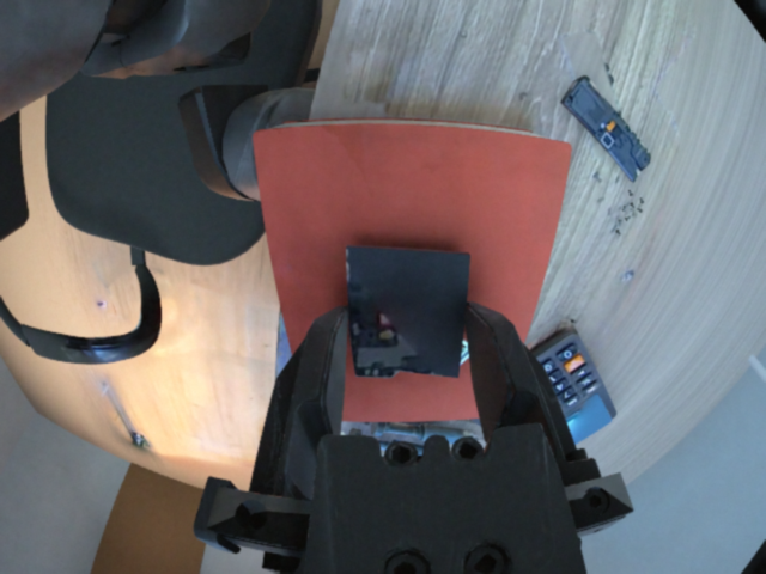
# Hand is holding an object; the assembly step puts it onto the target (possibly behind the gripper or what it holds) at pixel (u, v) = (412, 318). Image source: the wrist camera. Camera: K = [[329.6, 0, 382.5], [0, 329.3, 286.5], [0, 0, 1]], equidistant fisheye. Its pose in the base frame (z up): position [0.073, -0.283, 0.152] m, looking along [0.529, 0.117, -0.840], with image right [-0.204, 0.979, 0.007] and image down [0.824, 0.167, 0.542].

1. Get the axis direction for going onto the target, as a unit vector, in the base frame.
[0.00, 0.00, -1.00]
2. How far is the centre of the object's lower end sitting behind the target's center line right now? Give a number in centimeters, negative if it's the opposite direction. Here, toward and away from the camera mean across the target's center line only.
-1.24
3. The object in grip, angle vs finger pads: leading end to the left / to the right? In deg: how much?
Can't tell exactly from this view: somewhere between 12.0° left and 31.0° right. A closer look or another angle would help.
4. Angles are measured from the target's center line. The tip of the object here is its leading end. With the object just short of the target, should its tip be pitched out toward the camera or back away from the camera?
Out toward the camera
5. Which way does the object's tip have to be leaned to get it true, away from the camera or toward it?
Toward
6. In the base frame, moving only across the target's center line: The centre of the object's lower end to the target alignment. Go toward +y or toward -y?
+y
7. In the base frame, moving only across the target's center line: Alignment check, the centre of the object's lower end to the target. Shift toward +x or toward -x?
+x
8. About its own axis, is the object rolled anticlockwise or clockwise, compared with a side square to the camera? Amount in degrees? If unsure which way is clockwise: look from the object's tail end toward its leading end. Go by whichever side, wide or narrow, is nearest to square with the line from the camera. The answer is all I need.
10.1° clockwise
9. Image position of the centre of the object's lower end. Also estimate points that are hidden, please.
[409, 318]
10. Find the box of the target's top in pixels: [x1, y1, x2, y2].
[250, 131, 574, 421]
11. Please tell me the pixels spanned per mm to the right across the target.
2.3
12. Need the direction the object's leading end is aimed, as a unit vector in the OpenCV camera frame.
[-0.01, -0.44, 0.90]
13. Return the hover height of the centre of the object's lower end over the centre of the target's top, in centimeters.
1.49
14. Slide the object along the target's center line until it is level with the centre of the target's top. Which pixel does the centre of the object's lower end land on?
[406, 296]
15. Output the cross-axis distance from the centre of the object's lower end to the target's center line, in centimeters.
1.24
